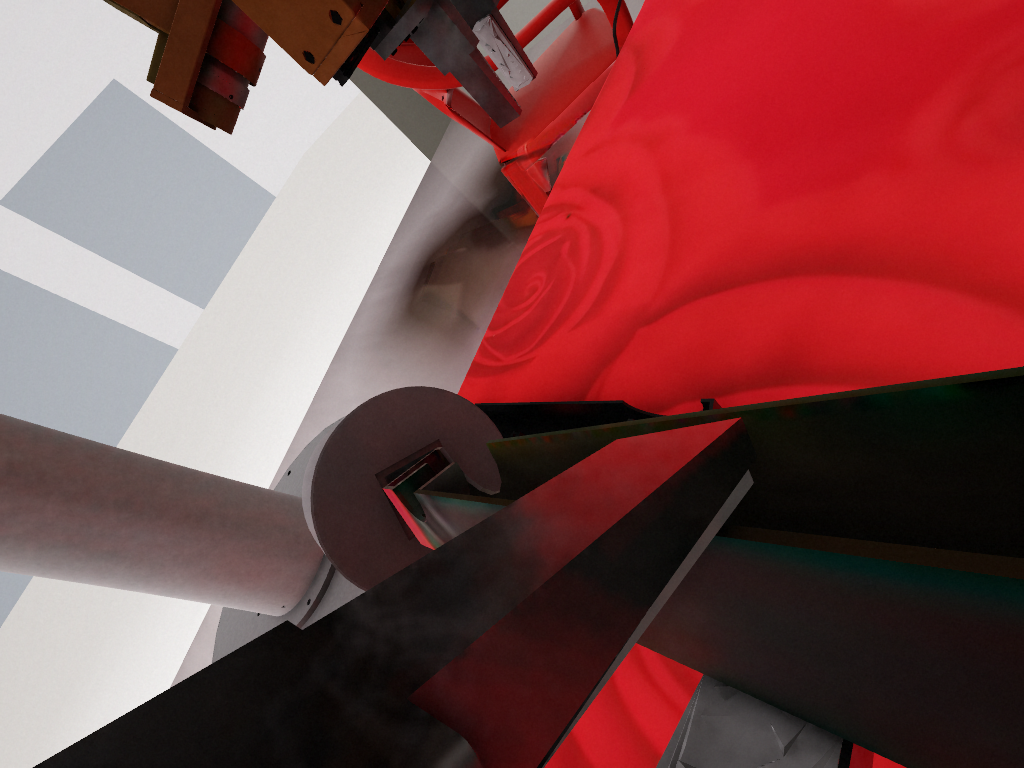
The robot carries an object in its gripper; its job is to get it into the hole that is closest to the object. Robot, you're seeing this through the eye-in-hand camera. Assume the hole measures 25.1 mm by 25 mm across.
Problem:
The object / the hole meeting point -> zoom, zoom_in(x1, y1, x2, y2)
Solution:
zoom_in(330, 340, 570, 580)
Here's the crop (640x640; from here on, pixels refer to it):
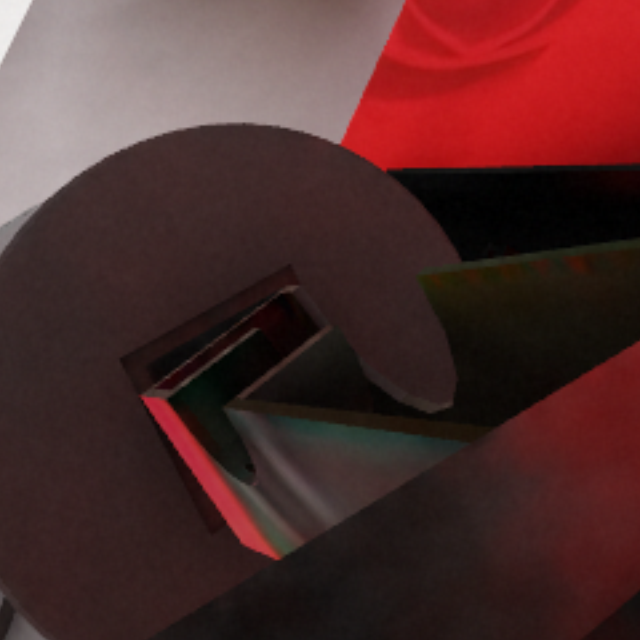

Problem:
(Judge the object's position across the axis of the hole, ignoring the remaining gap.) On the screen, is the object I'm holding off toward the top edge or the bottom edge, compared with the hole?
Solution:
bottom

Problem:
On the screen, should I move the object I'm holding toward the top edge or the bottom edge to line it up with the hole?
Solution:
top

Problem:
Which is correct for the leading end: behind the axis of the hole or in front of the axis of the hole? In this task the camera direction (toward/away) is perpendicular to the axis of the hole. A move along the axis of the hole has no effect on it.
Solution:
in front

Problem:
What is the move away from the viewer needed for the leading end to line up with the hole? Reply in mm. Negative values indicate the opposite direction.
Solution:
7

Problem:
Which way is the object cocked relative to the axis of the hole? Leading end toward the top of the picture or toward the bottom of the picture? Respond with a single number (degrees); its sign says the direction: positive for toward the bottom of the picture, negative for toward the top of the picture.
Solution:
-1

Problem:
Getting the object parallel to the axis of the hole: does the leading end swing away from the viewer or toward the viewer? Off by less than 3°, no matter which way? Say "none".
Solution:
none

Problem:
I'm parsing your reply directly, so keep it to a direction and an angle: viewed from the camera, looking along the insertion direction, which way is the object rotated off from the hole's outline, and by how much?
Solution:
counterclockwise 7°
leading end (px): (265, 411)
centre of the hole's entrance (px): (252, 394)
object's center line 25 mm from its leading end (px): (335, 421)
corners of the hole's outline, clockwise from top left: (144, 365), (283, 287), (352, 421), (218, 509)
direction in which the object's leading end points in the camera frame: [-0.49, 0.17, 0.86]
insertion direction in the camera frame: [-0.47, 0.18, 0.86]
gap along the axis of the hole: 29 mm
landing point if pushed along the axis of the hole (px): (206, 405)
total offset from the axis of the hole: 7 mm
